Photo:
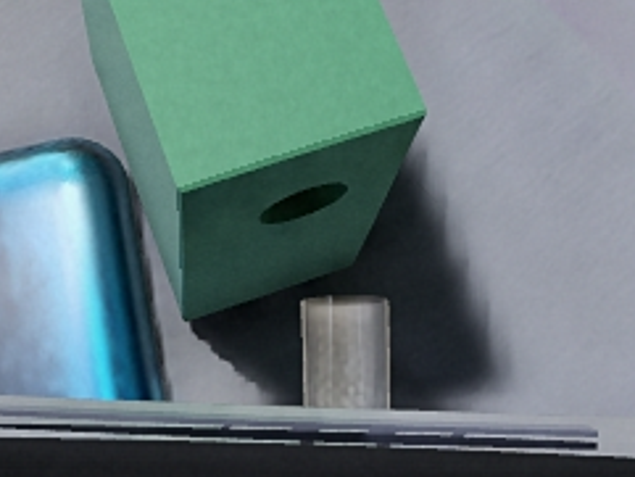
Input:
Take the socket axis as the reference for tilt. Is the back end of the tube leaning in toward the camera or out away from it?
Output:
away
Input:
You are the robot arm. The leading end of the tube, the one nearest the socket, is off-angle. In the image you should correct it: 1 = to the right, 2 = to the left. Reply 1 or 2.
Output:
2
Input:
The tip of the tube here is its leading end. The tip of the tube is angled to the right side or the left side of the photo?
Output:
It is angled to the right side.
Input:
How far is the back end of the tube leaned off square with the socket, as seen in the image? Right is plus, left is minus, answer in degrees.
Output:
-19°
